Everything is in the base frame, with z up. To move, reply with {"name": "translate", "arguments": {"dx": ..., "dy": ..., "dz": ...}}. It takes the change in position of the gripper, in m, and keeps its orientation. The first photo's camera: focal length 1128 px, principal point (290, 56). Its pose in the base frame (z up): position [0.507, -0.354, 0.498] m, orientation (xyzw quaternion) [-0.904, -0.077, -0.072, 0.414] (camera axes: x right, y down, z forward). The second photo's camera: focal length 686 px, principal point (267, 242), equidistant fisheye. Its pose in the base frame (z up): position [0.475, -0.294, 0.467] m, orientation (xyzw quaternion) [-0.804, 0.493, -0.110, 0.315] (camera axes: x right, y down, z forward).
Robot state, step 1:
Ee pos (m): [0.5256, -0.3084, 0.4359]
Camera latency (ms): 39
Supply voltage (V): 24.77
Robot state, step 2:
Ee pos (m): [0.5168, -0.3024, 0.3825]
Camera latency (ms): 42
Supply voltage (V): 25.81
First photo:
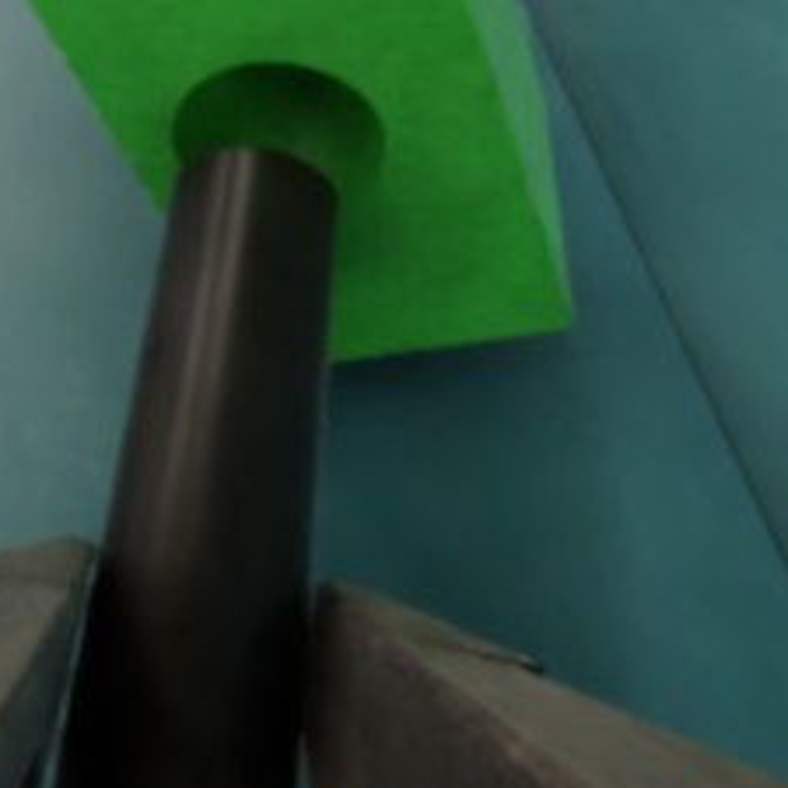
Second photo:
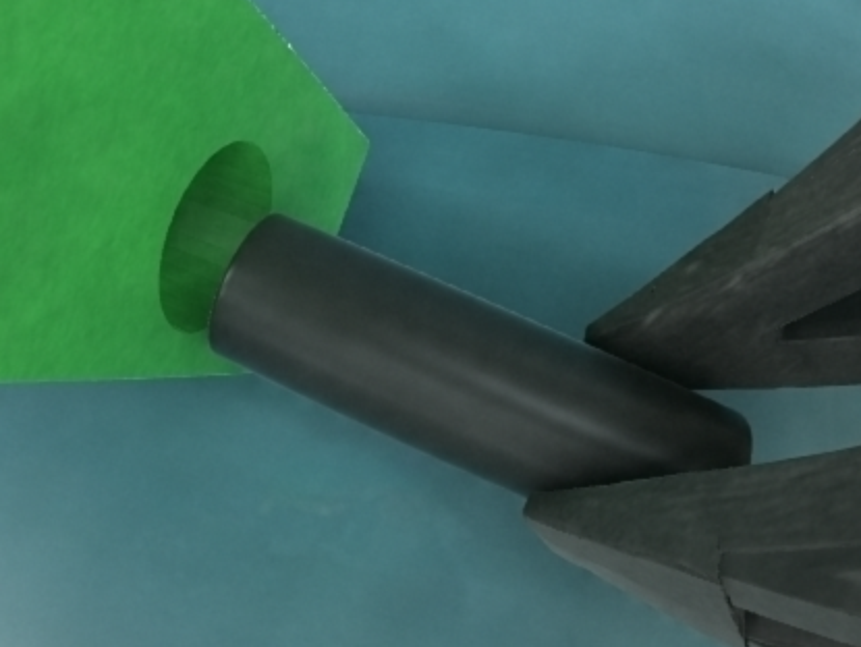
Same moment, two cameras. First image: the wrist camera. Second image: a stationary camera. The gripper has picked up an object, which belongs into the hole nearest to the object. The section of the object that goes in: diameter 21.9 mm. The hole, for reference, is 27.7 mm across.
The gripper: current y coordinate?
-0.3024 m
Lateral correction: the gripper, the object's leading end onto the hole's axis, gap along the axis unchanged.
{"name": "translate", "arguments": {"dx": 0.0015, "dy": 0.0000, "dz": 0.0063}}
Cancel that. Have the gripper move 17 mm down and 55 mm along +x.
{"name": "translate", "arguments": {"dx": 0.0550, "dy": 0.0000, "dz": -0.0170}}
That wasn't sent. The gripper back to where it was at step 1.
{"name": "translate", "arguments": {"dx": 0.0088, "dy": -0.0060, "dz": 0.0534}}
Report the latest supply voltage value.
25.81 V
